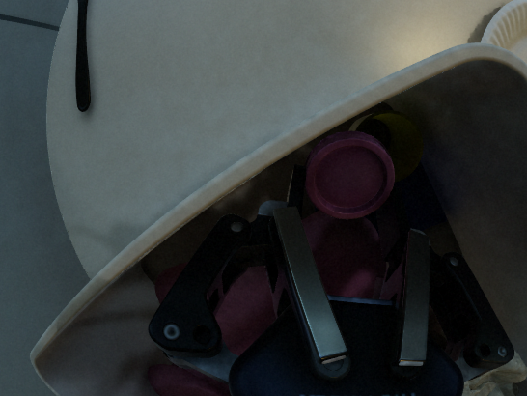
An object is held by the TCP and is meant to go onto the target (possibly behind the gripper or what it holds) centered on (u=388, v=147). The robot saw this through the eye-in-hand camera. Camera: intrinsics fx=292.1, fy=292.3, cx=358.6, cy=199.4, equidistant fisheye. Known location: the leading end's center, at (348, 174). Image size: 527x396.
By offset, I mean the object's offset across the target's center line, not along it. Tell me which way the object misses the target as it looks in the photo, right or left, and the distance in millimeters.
Left, 26.1 millimeters

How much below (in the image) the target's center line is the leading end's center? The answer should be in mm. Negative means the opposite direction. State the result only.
12.5

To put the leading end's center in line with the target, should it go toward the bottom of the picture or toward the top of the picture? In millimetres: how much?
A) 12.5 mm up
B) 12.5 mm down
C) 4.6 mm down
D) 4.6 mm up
A

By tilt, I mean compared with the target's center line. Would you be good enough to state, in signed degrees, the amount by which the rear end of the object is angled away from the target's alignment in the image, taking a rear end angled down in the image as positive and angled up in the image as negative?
+12°

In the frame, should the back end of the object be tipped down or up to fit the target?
up

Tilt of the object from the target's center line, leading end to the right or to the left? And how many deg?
0°

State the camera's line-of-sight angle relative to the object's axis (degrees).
25°

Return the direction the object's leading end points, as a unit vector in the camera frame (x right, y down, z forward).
[-0.16, -0.48, 0.86]

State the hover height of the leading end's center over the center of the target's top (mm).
14.9 mm

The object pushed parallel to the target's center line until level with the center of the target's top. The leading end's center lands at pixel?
(345, 168)
